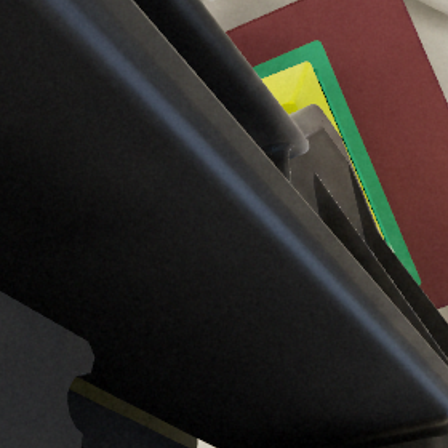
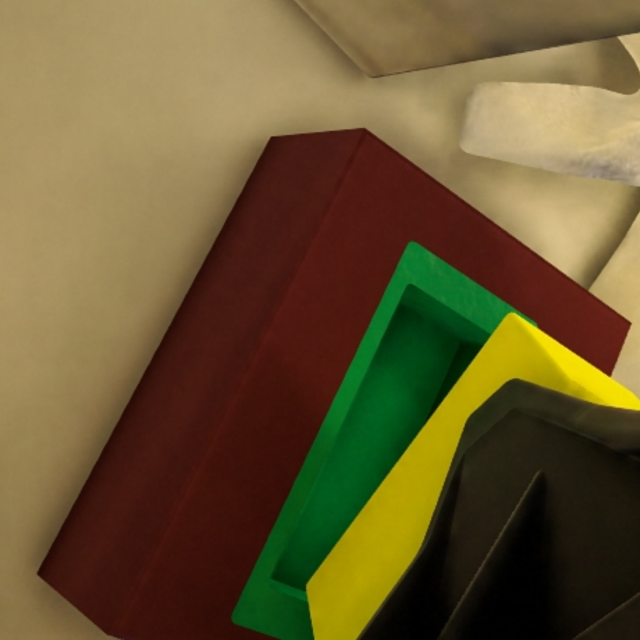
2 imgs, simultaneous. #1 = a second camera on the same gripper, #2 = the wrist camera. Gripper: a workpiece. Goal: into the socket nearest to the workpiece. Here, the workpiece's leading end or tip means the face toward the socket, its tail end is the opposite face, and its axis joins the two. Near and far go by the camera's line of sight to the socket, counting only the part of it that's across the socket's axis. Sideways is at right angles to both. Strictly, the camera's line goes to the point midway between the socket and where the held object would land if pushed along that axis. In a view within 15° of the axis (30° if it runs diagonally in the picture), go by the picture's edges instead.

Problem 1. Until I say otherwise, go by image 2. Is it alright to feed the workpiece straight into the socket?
Not yet. Swing the workpiece's tail end 21° up in the image and 17° farther from the camera, pivoting on its leading end. Shift the workpiece 1 mm up in the image and 1 mm farther from the camera. Then guide it straight in.
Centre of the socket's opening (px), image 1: (306,185)
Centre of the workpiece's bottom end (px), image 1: (300,188)
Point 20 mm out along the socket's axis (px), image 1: (303,183)
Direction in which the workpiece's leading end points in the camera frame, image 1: [0.18, -0.41, 0.90]
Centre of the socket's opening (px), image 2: (401,457)
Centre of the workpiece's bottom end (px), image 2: (472,486)
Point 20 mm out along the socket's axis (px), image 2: (464,477)
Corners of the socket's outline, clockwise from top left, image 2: (408,281), (514,349), (393,633), (265,586)
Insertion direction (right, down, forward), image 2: [-0.66, -0.03, 0.75]
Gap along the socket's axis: 24 mm
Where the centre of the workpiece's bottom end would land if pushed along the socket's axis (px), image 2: (394,461)
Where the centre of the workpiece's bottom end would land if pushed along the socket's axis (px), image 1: (304,190)
